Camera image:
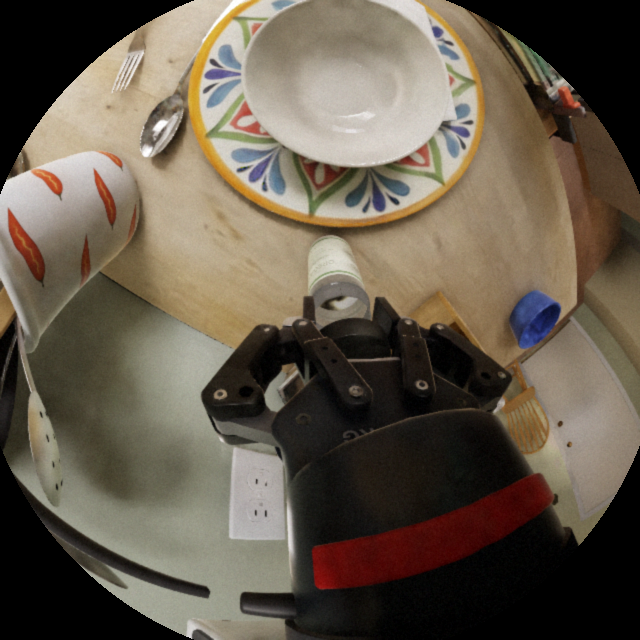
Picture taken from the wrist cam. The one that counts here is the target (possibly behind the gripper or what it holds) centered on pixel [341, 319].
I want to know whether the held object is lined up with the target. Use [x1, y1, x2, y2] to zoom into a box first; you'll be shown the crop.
[290, 260, 440, 410]
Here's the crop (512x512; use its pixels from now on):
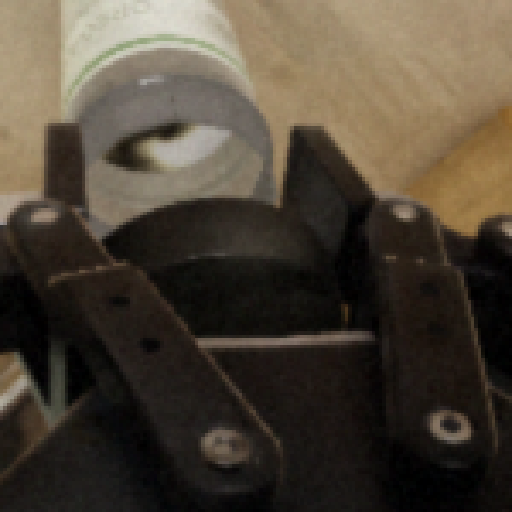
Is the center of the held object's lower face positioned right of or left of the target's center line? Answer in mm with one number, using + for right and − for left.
+2.2
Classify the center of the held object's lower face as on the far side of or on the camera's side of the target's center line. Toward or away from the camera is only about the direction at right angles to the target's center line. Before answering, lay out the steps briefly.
Leading end at (203, 292), target at (175, 203)
Gap along the axis ≈ 21.6 mm
Pushed straight on, it lands at (188, 217)
Its miss has a component of 16.6 px away from the camera
Scale that way ≈ 3.51 px/mm
Offset = 16.6 / 3.51 = 4.7 mm
Answer: far side
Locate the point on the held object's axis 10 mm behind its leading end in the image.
(210, 333)
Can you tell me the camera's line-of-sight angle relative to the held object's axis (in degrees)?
50
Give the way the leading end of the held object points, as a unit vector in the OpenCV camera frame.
[-0.06, -0.68, 0.73]
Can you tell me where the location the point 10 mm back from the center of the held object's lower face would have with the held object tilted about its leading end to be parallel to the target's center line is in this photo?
(210, 332)
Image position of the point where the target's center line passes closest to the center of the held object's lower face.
(188, 278)
